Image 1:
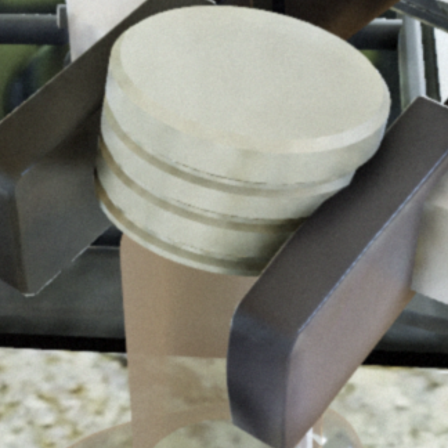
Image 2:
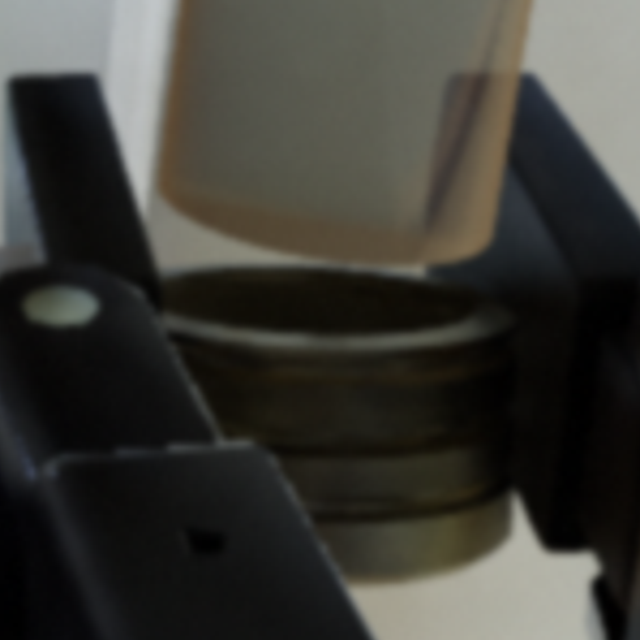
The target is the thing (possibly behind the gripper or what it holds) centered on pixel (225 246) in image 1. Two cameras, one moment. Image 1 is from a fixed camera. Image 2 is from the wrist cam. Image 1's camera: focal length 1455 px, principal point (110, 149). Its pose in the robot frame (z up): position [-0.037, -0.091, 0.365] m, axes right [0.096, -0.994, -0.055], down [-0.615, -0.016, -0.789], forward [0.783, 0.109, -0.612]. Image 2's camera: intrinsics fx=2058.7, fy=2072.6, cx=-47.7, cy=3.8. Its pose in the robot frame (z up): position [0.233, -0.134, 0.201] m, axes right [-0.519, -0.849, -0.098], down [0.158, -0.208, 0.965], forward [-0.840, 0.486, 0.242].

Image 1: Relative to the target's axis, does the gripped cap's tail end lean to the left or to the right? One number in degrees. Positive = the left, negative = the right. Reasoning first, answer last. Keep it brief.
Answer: Leading end at (226, 194)
10 mm back along its center line: (240, 121)
If it were straight, that would be at (225, 125)
The difference has a component of 15.5 px to the right
At about 9.03 px/mm, that's 15.5 / 9.03 = 1.7 mm
Its tail end leans asin(1.7 / 10) = 10° that way, so its leading end points to the left
=> -10

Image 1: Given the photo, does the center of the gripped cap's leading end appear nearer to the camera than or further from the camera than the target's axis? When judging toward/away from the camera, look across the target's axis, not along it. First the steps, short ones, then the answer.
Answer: Image 1: leading end at (226, 194), target at (225, 246)
Image 2: leading end at (307, 298), target at (322, 204)
Let g be the gap along the axis, d the offset away from image 1's camera, and s the offset to the right in image 1
s ≈ 0.2 mm
In image 1 it looks 5.9 mm out along the axis: 0.75 g + 0.67 d = 5.9
In image 2 it looks 7.2 mm out along the axis: 0.95 g + 0.29 d + 0.11 s = 7.2
Solving: g = 7.4 mm, d = 0.5 mm
=> Further

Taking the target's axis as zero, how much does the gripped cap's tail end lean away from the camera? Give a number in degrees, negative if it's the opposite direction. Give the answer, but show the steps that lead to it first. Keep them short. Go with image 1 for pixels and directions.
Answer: If it were straight, the gripped cap would be seen about 50° from end-on
It's seen about 57° from end-on
Its tail end leans 57 - 50 = 7° further from the camera, so its leading end points nearer to the camera
=> +7
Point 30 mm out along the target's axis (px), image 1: (223, 33)
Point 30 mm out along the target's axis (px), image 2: (268, 567)
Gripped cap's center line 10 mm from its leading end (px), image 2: (304, 430)
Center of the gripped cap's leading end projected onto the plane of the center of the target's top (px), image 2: (320, 206)
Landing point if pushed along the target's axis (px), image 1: (226, 242)

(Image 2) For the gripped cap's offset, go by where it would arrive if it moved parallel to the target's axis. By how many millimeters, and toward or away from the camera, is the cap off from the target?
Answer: 0.7 mm toward the camera.

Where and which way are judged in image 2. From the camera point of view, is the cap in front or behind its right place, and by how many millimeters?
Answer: In front, 0.7 mm
